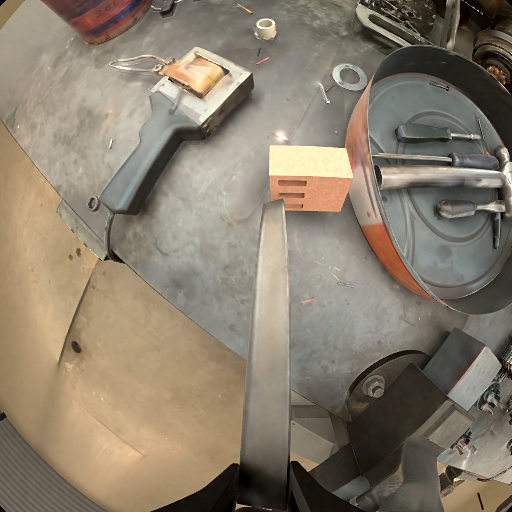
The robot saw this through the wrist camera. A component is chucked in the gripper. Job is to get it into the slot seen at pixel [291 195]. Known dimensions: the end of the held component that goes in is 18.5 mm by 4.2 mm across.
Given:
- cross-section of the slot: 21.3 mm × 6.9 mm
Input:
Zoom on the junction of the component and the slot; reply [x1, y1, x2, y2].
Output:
[210, 160, 340, 290]
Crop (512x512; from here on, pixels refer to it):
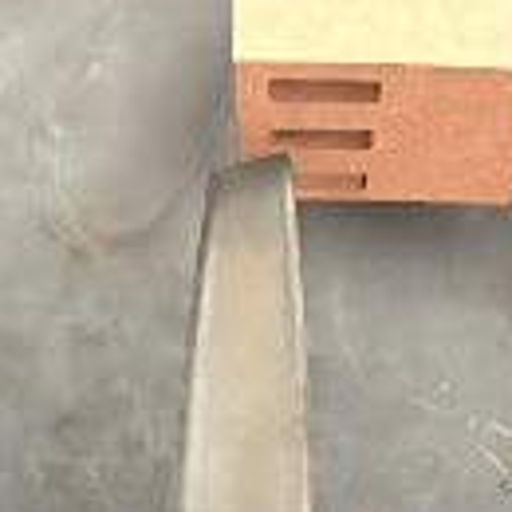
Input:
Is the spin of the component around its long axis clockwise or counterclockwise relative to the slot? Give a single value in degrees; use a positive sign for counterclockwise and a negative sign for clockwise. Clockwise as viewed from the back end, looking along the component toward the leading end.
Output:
20.1
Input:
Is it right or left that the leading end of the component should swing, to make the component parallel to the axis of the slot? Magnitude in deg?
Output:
Right, 0.4°
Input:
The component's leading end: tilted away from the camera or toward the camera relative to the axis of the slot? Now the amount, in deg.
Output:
Away, 15.4°
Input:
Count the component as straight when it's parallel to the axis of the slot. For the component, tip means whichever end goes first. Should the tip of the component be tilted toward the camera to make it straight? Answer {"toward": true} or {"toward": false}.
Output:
{"toward": true}
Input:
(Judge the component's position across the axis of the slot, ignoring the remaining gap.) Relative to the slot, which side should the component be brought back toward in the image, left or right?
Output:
Right
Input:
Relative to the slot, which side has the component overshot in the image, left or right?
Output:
Left
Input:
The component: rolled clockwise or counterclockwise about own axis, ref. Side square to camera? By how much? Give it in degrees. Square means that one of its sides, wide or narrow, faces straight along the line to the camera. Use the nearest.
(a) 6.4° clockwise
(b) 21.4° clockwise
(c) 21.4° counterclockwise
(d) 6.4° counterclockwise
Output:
c
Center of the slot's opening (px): (321, 139)
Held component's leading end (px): (250, 167)
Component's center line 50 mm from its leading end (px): (245, 364)
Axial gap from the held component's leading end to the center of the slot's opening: 8.6 mm
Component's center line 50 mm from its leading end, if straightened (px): (246, 404)
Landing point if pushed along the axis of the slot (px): (250, 133)
